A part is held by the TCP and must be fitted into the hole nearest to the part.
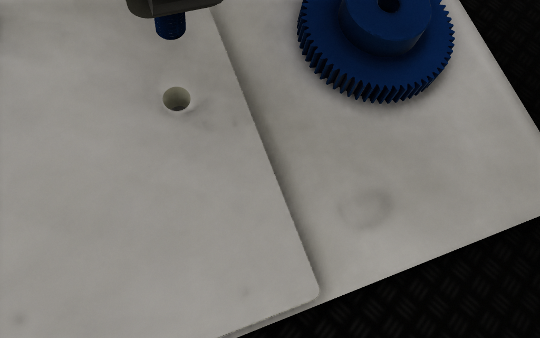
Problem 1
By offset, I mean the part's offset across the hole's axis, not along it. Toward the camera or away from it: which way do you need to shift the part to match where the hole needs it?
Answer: Toward
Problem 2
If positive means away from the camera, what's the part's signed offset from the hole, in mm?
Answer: +2.9 mm
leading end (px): (170, 28)
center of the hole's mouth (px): (176, 98)
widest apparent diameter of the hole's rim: 27 px
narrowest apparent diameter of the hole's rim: 24 px
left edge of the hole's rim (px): (163, 100)
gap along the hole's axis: 32.0 mm
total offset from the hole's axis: 3.2 mm
